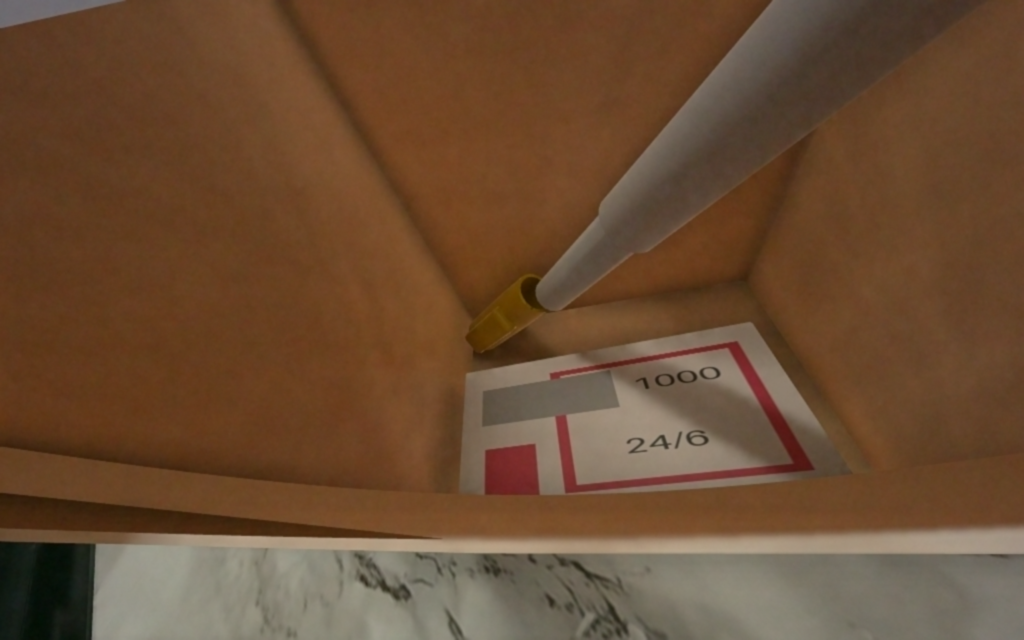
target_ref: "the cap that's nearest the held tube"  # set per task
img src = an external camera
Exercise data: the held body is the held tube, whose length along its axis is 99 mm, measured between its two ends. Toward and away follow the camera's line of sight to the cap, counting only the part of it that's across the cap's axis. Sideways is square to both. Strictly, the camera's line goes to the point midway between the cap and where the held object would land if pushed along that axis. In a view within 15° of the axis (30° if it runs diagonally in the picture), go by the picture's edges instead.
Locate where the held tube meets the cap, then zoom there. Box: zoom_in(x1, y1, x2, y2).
zoom_in(520, 150, 720, 350)
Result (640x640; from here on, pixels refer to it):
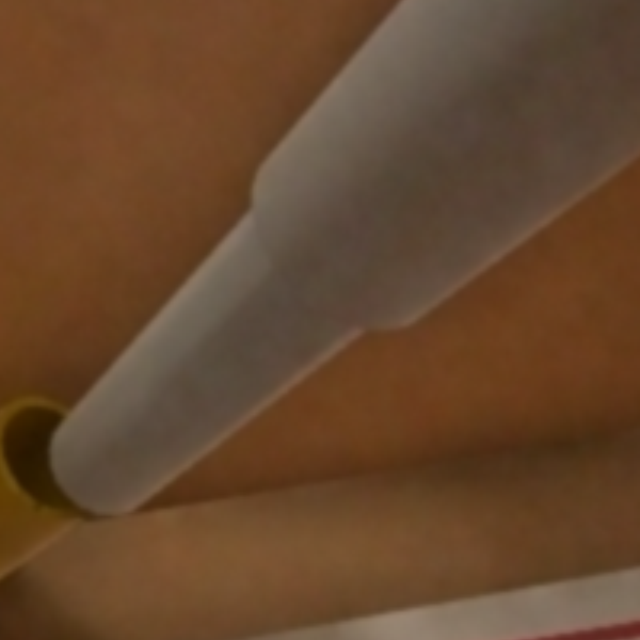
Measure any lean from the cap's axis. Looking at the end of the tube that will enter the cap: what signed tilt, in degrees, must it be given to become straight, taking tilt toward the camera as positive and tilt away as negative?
13°
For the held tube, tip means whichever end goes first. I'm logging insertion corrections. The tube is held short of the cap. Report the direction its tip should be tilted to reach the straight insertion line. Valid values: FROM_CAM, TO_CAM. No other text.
TO_CAM
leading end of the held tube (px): (102, 462)
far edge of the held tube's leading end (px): (138, 433)
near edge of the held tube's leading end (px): (64, 493)
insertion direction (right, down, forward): [-0.49, 0.37, 0.79]
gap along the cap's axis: 4.9 mm
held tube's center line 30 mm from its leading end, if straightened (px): (515, 160)
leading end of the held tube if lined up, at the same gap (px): (91, 425)
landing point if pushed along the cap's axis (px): (61, 492)
